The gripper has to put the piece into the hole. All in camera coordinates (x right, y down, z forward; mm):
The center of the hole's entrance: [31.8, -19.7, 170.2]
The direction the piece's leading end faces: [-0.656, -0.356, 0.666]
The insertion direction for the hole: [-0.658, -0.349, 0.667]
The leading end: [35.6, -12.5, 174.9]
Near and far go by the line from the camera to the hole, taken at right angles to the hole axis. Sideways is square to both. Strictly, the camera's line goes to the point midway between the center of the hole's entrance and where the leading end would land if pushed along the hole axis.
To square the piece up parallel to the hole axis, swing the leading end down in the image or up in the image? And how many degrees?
0 degrees

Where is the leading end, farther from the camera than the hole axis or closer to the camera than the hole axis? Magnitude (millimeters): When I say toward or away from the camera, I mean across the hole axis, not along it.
Farther, 6.9 mm

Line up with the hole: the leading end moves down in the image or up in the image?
Up
